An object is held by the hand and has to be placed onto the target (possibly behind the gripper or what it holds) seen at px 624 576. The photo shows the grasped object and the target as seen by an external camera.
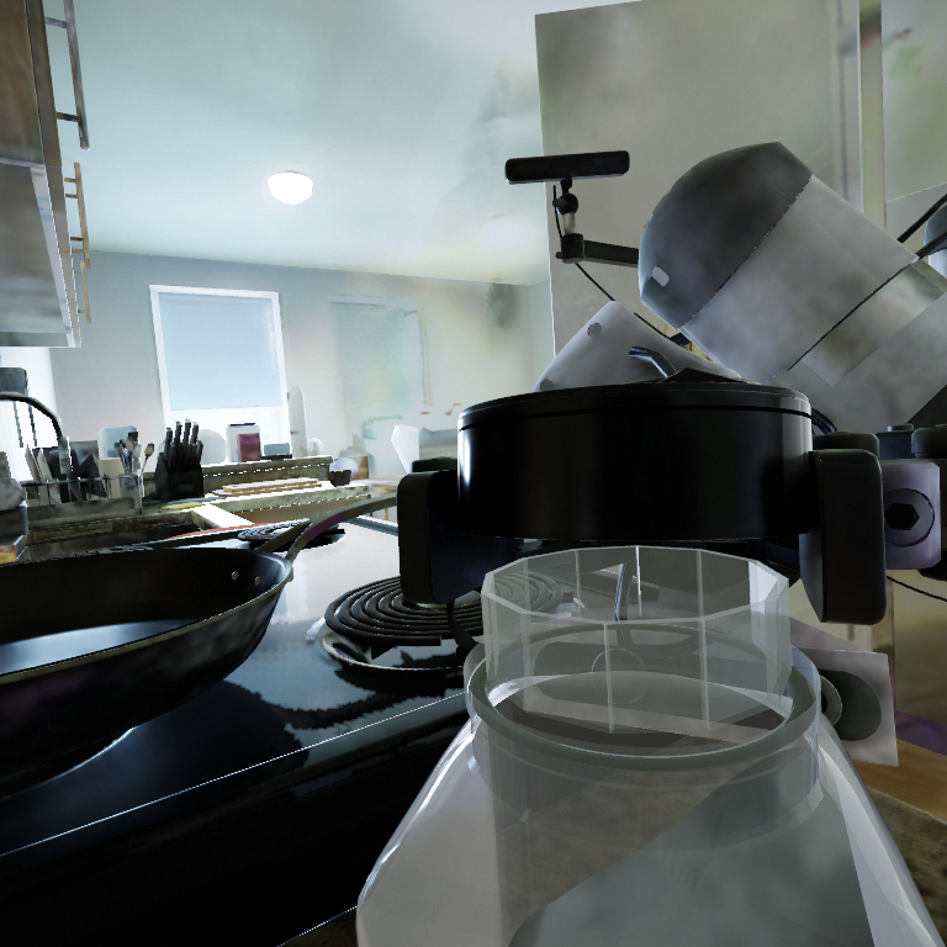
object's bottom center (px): [624, 528]
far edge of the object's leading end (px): [623, 520]
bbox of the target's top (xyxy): [481, 545, 787, 624]
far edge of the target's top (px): [623, 545]
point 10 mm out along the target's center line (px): [621, 517]
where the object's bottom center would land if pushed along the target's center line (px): [627, 576]
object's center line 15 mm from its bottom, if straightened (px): [619, 437]

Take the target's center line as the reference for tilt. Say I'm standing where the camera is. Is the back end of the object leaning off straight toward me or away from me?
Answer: Away

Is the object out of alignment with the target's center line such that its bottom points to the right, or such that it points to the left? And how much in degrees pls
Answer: left, 1.7°
